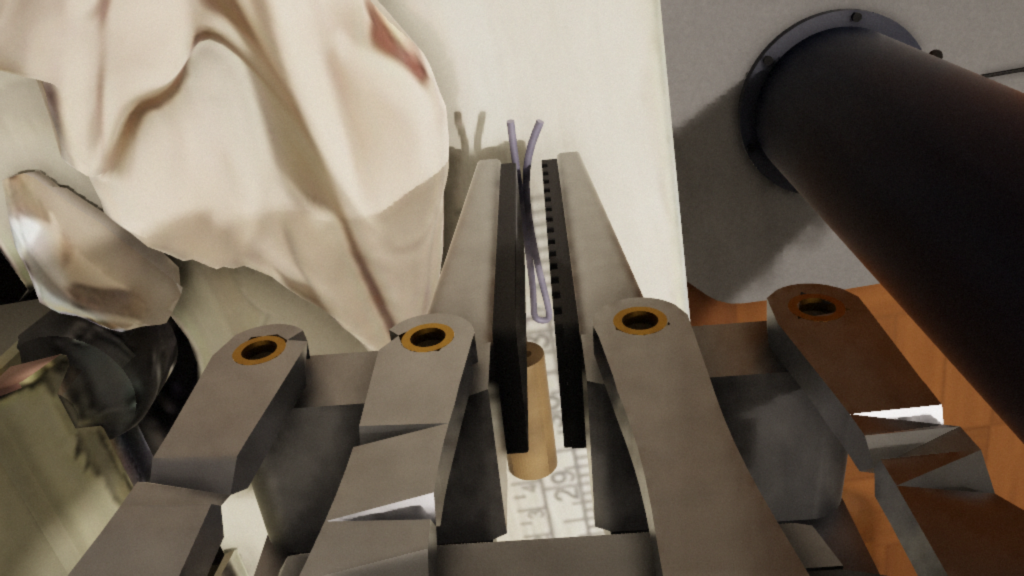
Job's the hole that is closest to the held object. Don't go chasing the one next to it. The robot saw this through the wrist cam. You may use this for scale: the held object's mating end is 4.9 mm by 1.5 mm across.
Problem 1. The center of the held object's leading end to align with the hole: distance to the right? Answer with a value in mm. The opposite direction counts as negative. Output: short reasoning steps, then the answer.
Leading end at (543,323), hole at (517,354)
Gap along the axis ≈ 2.1 mm
Pushed straight in, it lands at (544,330)
Its miss has a component of 29.4 px to the right
Scale that way ≈ 4.47 px/mm
Offset = 29.4 / 4.47 = 6.6 mm
So: -6.6
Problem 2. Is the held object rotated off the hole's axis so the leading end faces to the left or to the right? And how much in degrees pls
1° right
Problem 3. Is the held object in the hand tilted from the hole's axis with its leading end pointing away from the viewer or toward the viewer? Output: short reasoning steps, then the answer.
If it were straight, the held object would be seen about 60° from end-on
It's seen about 49° from end-on
Its tail end leans 60 - 49 = 11° toward the viewer, so its leading end points away from the viewer
So: Away
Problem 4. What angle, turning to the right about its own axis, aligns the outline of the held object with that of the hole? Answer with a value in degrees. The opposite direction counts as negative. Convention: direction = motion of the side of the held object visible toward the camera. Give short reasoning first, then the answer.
Across its leading end, its midline runs from (533,324) to (553,321)
Matched to the hole, that would run from (533,324) to (553,322)
So it's rolled about 0°
So: 0
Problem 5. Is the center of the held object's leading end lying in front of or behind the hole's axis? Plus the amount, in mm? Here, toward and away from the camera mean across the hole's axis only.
8.9 mm behind
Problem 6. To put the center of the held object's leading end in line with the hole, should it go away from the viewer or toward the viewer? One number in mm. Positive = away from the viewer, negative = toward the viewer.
-8.9
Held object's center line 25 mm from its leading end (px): (531,232)
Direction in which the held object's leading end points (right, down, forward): [0.13, 0.78, 0.61]
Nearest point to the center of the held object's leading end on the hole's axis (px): (516,346)
